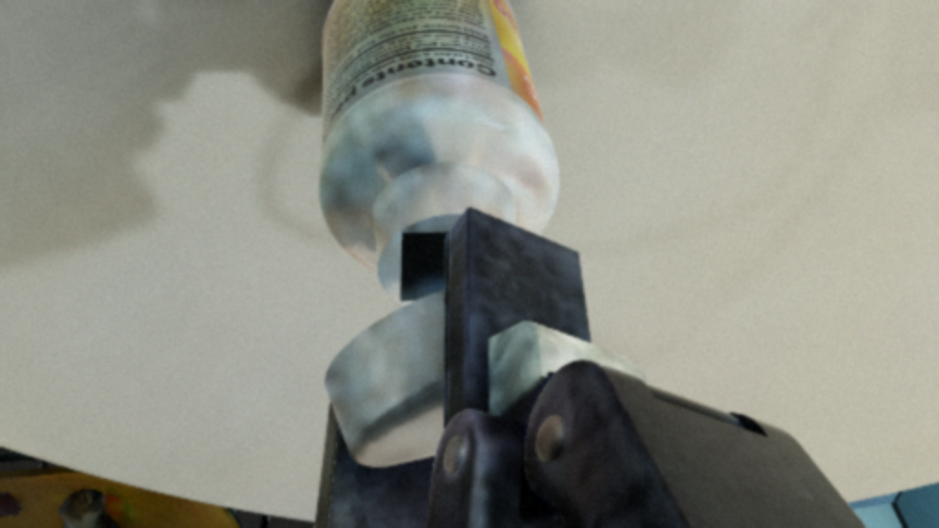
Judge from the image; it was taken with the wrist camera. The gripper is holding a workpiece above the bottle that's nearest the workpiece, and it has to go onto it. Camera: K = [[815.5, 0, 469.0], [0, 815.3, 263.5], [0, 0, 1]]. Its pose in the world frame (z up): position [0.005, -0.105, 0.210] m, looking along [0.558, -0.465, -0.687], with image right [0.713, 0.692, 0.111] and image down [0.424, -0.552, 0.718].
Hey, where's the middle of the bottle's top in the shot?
(450, 267)

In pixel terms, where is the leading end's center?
(435, 345)

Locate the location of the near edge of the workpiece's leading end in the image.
(437, 292)

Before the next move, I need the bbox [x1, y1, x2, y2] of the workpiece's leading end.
[324, 278, 539, 403]

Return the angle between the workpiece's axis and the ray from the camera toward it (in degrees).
68°

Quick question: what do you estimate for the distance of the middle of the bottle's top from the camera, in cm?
17.3 cm

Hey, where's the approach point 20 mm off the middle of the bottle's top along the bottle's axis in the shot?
(460, 341)

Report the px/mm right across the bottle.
4.7

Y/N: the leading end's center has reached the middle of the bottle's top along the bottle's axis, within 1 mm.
No

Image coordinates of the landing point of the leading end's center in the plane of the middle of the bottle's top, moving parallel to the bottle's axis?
(421, 215)

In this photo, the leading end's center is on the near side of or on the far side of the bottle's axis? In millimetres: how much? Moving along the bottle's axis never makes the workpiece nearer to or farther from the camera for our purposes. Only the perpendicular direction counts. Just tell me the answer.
Near side, 15.9 mm

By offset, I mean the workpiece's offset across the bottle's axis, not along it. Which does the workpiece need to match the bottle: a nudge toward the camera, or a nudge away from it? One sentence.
It needs a nudge away from the camera.

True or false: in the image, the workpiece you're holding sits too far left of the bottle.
True

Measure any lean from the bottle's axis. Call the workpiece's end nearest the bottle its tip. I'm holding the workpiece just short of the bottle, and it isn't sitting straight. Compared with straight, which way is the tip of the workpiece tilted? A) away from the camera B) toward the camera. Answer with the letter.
B

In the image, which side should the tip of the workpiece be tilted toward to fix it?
Right

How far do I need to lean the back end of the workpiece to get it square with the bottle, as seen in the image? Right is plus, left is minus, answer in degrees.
-16°

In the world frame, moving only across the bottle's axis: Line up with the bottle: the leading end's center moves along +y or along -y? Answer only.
-y

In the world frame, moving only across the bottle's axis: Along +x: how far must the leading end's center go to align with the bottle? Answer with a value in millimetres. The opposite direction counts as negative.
+14.8

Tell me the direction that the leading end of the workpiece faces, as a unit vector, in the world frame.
[-0.38, -0.03, -0.92]

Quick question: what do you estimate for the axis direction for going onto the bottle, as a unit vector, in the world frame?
[0.00, 0.00, -1.00]

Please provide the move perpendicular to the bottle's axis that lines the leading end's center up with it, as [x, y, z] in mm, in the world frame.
[14.8, -7.4, 0.0]
